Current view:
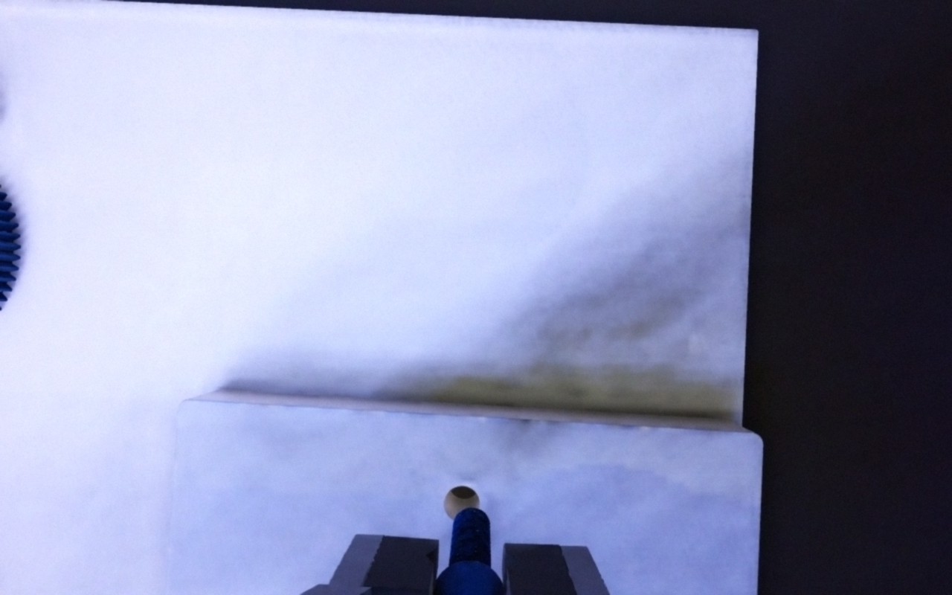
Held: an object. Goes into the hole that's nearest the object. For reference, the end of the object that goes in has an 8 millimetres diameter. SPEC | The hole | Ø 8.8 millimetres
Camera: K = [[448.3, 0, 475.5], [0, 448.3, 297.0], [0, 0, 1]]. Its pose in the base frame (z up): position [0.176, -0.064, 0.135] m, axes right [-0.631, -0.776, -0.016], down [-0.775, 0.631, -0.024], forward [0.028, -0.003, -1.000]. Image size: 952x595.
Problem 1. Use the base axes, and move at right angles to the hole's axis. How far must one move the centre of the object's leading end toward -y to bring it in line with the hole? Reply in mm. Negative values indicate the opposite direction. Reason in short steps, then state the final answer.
Move to the right ≈ -2.6 mm, along [-0.69, -0.72, 0.00]
Move further from the camera ≈ 2.6 mm, along [-0.72, 0.69, 0.00]
y: -2.6 × -0.72 + 2.6 × 0.69 = 3.7 mm
Answer: -3.7
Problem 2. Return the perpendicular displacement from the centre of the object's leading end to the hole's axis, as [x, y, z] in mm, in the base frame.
[-0.1, 3.7, 0.0]
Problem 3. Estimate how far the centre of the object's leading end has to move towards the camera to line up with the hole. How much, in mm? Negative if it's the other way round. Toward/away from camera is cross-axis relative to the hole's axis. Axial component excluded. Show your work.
Leading end at (471, 523), hole at (462, 504)
Gap along the axis ≈ 15.3 mm
Pushed straight in, it lands at (473, 494)
Its miss has a component of 10.5 px nearer to the camera
Scale that way ≈ 3.98 px/mm
Offset = 10.5 / 3.98 = 2.6 mm
Answer: -2.6
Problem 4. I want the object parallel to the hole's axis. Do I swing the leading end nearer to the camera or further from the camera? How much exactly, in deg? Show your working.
If it were straight, the object would be seen about 25° from end-on
It's seen about 33° from end-on
Its tail end leans 33 - 25 = 8° further from the camera, so its leading end points nearer to the camera
Answer: 8° further
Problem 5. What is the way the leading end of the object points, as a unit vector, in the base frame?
[0.10, -0.08, -0.99]
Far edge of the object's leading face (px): (470, 540)
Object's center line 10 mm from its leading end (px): (470, 554)
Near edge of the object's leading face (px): (473, 505)
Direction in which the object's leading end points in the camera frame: [0.01, -0.11, 0.99]
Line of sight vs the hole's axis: 23°
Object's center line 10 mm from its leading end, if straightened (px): (470, 547)
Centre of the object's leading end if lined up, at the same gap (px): (458, 534)
